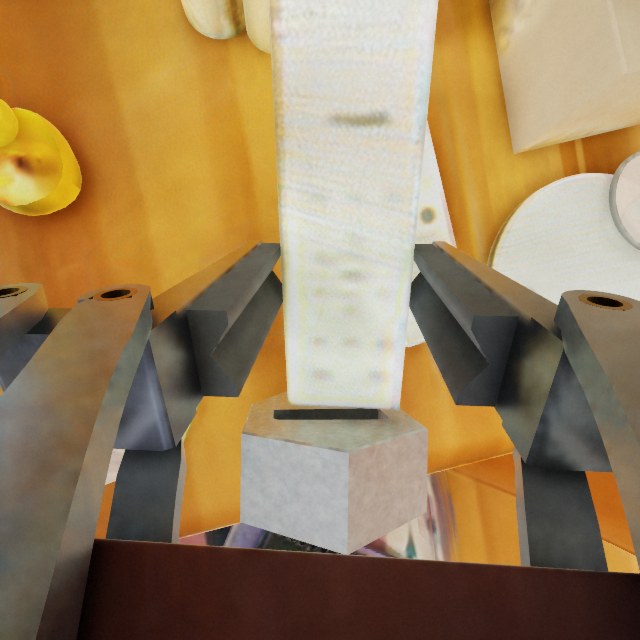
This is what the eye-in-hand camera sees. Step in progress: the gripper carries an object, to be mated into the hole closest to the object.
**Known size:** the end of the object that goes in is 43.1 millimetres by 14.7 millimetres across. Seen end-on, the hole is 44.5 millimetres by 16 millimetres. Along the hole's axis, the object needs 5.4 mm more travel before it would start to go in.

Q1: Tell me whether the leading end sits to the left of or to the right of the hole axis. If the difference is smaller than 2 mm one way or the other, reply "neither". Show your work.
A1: Leading end at (342, 401), hole at (329, 414)
Gap along the axis ≈ 5.4 mm
Pushed straight in, it lands at (342, 414)
Its miss has a component of 12.5 px to the right
Scale that way ≈ 2.53 px/mm
Offset = 12.5 / 2.53 = 4.9 mm
Final answer: right
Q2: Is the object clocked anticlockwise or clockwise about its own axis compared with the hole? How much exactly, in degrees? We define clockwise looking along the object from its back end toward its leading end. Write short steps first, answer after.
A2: Across its leading end, its midline runs from (289, 399) to (397, 402)
Matched to the hole, that would run from (288, 404) to (394, 397)
So it's rolled about 10° clockwise
Final answer: clockwise, 10 degrees
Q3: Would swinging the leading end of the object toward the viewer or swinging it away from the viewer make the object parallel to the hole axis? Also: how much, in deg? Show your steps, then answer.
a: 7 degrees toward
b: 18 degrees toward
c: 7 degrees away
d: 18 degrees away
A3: If it were straight, the object would be seen about 76° from end-on
It's seen about 58° from end-on
Its back end leans 76 - 58 = 18° toward the viewer, so its leading end points away from the viewer
Final answer: b
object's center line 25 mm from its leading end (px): (344, 342)
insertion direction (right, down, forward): [-0.02, 1.00, 0.00]
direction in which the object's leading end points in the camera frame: [0.00, 0.95, 0.31]
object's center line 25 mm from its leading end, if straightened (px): (343, 337)
